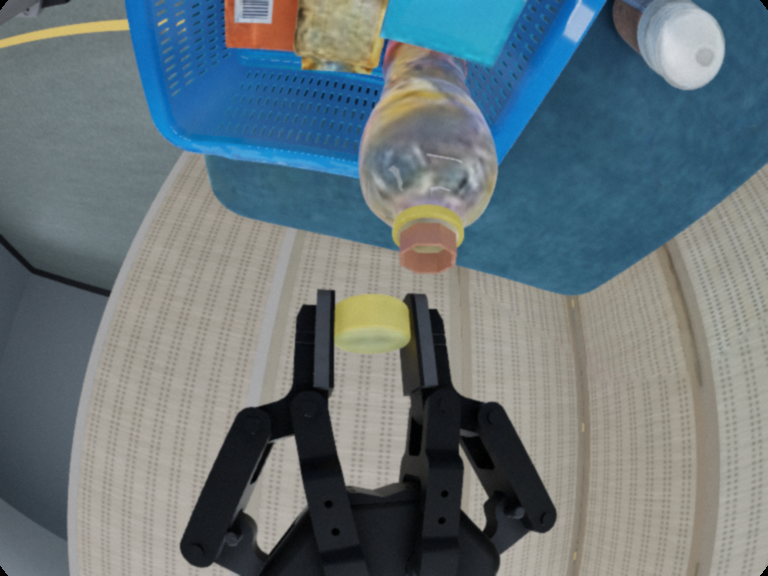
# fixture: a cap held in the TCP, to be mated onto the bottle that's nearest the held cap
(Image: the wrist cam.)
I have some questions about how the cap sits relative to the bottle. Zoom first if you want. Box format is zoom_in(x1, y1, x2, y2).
zoom_in(270, 170, 520, 420)
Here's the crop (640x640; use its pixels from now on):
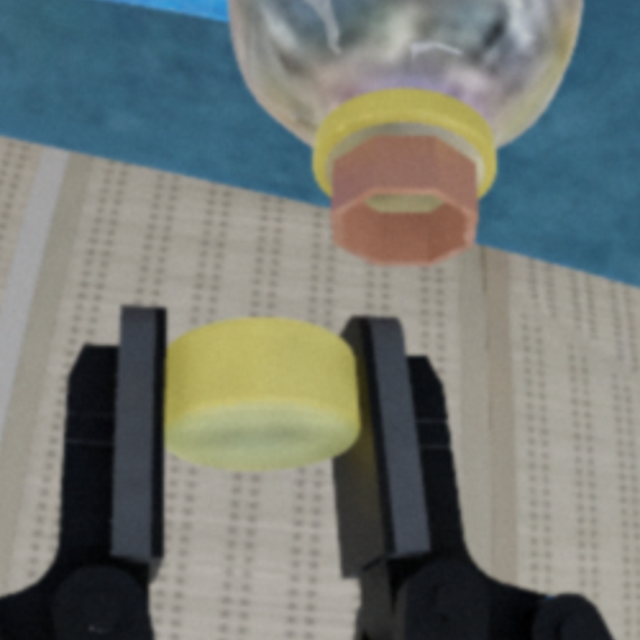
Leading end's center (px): [257, 358]
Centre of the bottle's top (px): [404, 229]
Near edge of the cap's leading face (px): [251, 313]
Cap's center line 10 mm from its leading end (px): [258, 420]
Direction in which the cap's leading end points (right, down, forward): [-0.04, -0.88, 0.48]
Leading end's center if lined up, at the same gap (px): [402, 348]
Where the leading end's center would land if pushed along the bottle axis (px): [269, 245]
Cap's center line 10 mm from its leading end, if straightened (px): [251, 420]
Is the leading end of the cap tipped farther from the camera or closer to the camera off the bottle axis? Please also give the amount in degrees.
1.4° farther
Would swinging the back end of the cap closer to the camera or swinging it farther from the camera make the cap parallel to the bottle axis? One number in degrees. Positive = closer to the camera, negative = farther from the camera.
-1.4
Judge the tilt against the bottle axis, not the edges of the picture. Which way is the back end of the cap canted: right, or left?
It's canted right.
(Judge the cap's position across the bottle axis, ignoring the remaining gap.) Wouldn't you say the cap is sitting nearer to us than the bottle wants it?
No
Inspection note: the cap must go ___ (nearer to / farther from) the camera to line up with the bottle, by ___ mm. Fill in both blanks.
Nearer to, 7 mm
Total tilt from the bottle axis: 6.9°
